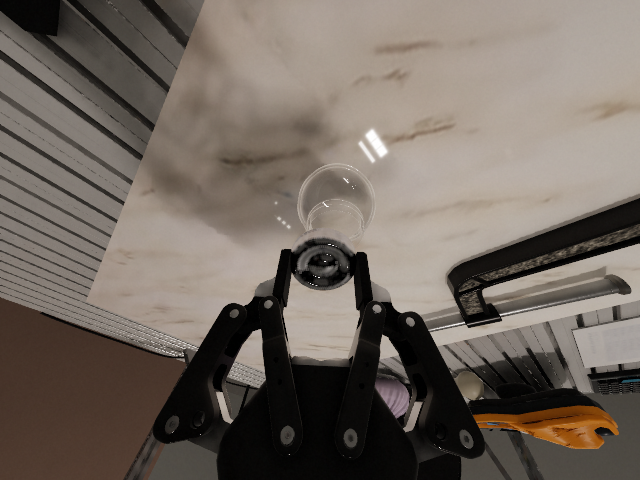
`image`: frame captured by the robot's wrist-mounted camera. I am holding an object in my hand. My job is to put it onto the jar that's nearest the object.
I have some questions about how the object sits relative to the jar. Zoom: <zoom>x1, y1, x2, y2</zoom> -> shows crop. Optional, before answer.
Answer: <zoom>250, 160, 400, 310</zoom>
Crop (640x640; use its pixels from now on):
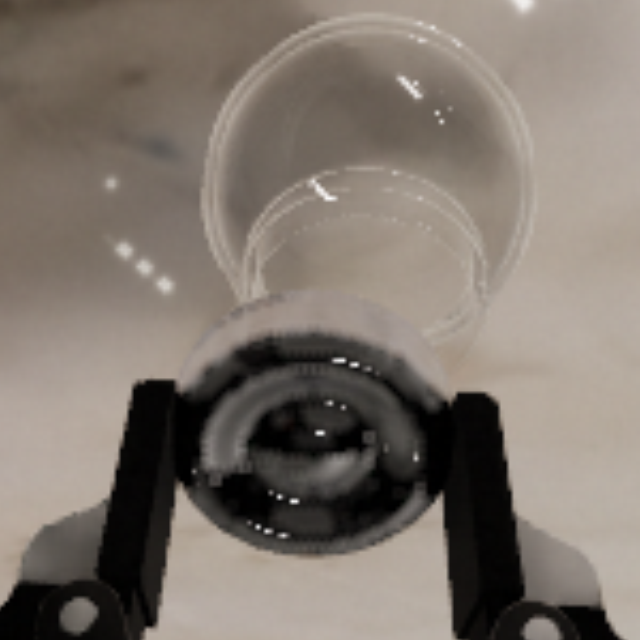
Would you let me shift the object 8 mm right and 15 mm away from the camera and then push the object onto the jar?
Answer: No. That move goes the wrong way. Swing the object's back end 4° left and 9° away from the camera, pivoting on its leading end. Move the object 8 mm right and 15 mm toward the camera. Then guide it straight on.
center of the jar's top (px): (362, 316)
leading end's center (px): (312, 410)
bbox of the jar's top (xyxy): [239, 206, 488, 407]
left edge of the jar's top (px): (237, 307)
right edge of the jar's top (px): (488, 325)
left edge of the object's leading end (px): (174, 405)
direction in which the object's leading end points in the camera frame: [0.01, -0.51, 0.86]
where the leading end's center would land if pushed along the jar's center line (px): (316, 373)
